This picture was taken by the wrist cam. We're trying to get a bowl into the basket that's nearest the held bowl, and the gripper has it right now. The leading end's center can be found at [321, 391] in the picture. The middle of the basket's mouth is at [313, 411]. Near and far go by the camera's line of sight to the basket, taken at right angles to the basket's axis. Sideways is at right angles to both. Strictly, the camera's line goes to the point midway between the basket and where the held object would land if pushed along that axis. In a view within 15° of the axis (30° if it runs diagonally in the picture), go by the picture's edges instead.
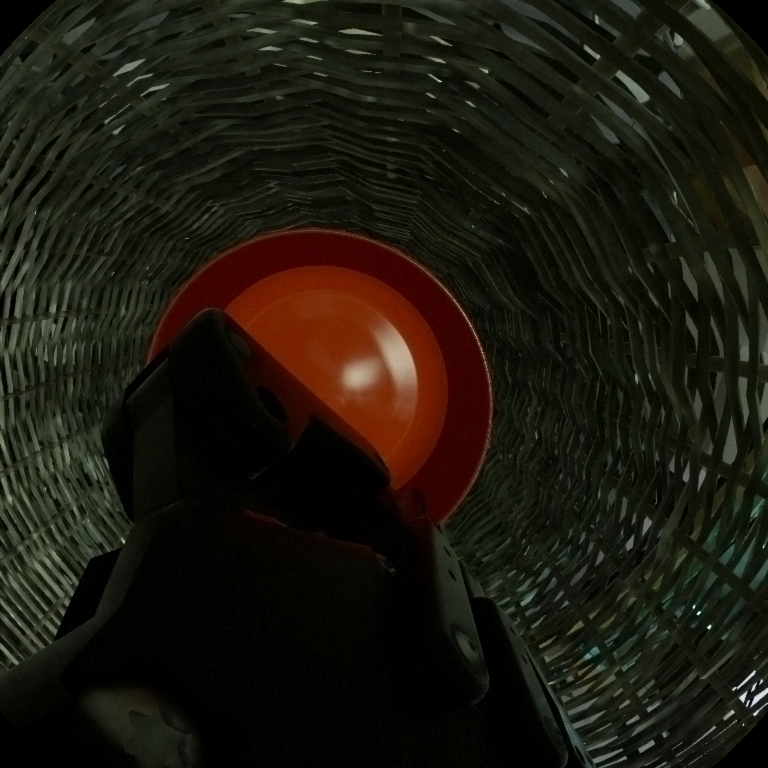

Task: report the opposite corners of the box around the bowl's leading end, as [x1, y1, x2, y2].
[221, 283, 427, 486]
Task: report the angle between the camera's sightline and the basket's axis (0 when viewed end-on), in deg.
23
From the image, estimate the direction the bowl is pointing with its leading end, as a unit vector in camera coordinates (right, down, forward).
[-0.07, -0.21, 0.98]
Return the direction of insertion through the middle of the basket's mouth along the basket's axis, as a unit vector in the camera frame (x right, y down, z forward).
[-0.05, -0.29, 0.95]
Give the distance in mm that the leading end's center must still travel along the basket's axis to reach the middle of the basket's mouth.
25.9 mm
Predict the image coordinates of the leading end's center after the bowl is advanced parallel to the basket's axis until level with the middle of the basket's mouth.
[327, 375]
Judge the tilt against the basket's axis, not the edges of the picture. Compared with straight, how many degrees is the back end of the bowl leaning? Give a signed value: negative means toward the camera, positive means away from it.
-5°
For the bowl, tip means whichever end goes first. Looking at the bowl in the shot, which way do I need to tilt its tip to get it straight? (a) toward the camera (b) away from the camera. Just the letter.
a
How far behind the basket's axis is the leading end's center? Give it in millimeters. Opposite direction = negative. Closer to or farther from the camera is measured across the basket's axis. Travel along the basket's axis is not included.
-21.1
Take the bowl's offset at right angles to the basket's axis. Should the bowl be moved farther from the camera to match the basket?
Yes
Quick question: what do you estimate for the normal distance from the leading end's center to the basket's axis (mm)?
21.1
